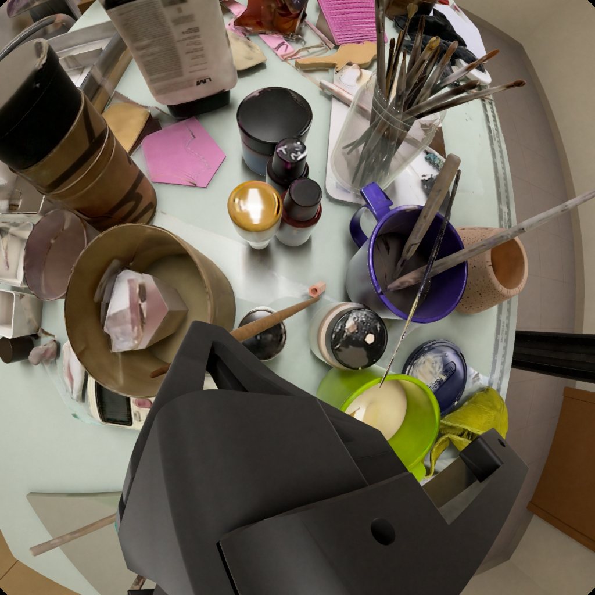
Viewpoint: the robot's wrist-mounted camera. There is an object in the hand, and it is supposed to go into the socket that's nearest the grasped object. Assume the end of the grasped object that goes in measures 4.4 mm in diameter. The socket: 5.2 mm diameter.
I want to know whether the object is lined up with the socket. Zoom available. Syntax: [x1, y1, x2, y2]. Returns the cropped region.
[270, 250, 370, 350]
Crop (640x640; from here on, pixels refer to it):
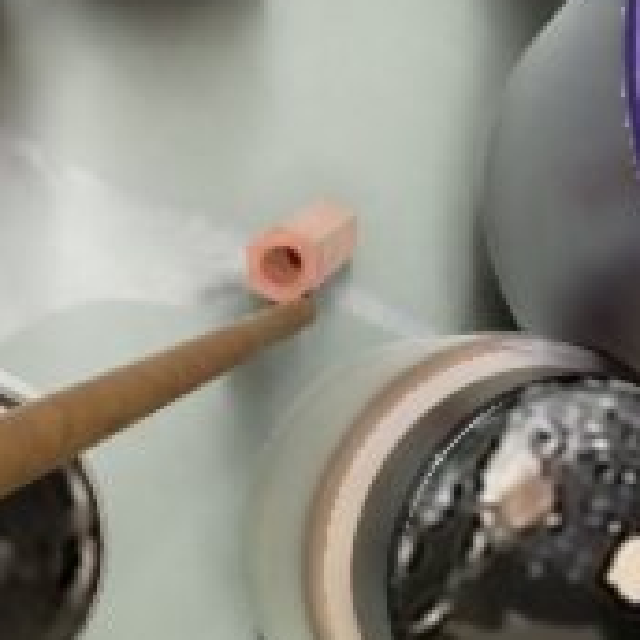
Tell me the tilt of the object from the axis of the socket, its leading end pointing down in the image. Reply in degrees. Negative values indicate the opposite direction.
-1
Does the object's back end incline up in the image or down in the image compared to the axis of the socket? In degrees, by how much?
1 degree down
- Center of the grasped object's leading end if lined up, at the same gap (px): (280, 267)
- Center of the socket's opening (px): (281, 265)
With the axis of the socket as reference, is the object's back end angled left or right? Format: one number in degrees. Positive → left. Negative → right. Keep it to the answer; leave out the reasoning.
9
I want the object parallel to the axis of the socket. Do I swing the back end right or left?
Right
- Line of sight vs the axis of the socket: 12 degrees
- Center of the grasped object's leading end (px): (306, 310)
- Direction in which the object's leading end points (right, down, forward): [0.38, -0.14, 0.92]
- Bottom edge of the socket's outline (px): (281, 286)
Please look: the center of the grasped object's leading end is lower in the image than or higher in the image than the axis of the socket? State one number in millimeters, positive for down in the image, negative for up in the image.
5.3
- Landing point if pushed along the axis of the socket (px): (308, 308)
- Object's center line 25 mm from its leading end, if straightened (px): (272, 341)
